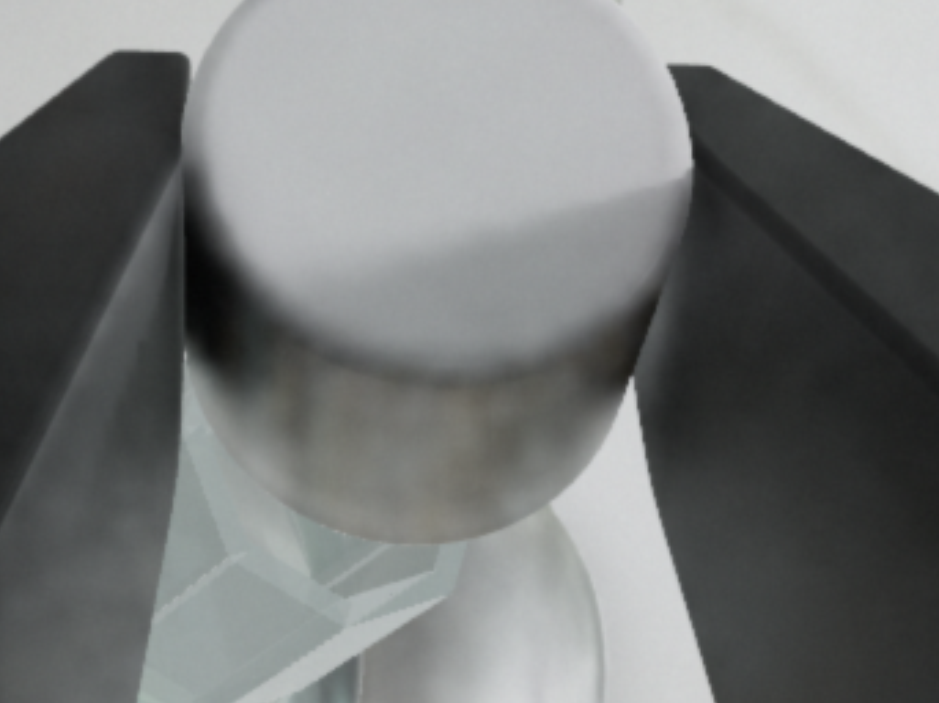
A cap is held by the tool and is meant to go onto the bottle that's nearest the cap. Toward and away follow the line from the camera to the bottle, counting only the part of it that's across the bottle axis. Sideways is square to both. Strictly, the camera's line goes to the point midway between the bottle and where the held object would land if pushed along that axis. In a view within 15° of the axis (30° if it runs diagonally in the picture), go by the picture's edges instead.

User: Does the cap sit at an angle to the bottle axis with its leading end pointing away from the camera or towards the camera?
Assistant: Away
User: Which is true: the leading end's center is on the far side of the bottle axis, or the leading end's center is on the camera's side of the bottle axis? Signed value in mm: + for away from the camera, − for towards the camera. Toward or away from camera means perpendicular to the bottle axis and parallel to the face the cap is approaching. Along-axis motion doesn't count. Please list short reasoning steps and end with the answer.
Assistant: Leading end at (405, 327), bottle at (337, 455)
Gap along the axis ≈ 6.7 mm
Pushed straight on, it lands at (344, 378)
Its miss has a component of 52.4 px away from the camera
Scale that way ≈ 15.02 px/mm
Offset = 52.4 / 15.02 = 3.5 mm
Final answer: 3.5
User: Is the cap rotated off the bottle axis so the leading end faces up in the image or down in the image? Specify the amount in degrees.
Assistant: Down, 15 deg
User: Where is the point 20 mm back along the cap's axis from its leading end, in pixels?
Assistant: (435, 143)
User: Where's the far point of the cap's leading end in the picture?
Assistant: (547, 185)
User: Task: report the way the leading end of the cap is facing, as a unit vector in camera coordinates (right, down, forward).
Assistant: [0.00, 0.57, 0.82]
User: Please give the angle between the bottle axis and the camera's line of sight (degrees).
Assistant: 36 deg
